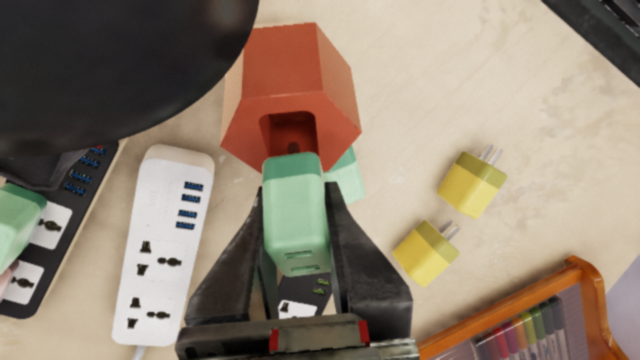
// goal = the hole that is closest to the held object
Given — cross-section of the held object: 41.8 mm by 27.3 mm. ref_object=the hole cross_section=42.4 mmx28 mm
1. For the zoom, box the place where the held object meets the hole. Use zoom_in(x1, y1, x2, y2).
zoom_in(160, 110, 390, 340)
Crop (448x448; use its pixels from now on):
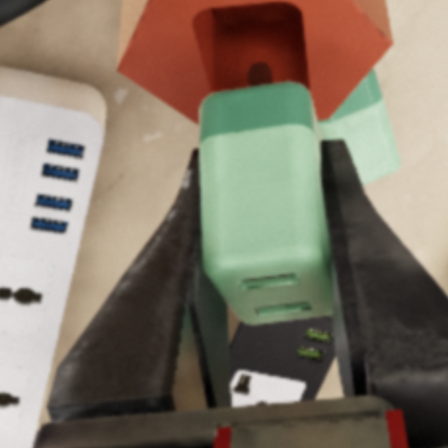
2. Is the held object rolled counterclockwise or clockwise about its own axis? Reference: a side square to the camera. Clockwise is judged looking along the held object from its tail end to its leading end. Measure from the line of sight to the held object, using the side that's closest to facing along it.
Counterclockwise
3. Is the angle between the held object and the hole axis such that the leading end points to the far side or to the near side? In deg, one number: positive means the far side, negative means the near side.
-1
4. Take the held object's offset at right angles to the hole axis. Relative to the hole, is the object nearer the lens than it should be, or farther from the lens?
Farther
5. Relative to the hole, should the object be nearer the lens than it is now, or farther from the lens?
Nearer
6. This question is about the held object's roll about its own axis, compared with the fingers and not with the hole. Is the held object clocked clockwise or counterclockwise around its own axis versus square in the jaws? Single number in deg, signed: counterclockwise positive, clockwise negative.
5
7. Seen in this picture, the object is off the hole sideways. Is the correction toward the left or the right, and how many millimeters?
Toward the left, 2.3 mm
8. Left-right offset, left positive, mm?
-2.3 mm
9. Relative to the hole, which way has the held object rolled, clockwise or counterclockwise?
Counterclockwise
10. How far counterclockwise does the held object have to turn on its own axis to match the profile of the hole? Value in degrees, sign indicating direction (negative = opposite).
-5
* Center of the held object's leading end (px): [264, 78]
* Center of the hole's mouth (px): [254, 59]
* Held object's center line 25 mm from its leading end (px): [268, 157]
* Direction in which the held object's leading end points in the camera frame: [-0.08, -0.84, 0.53]
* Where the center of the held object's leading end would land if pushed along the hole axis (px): [263, 66]
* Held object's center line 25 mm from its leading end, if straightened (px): [268, 156]
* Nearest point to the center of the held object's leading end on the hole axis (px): [255, 70]
